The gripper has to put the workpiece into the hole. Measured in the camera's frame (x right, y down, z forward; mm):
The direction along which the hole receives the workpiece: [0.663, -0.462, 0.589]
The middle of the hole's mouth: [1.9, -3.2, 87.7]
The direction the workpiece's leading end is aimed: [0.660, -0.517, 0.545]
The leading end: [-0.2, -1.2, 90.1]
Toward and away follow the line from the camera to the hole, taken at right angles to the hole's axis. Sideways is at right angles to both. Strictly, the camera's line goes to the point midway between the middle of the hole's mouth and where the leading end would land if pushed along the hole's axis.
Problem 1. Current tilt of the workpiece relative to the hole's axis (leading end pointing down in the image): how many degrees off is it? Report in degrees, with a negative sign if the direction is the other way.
-3

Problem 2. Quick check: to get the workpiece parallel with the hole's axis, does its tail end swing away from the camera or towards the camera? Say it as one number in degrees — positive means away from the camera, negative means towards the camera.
-3

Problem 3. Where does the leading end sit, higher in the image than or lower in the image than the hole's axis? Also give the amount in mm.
lower, 1 mm

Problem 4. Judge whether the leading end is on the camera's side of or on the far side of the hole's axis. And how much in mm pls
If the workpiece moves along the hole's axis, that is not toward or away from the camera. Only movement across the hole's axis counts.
far side, 4 mm
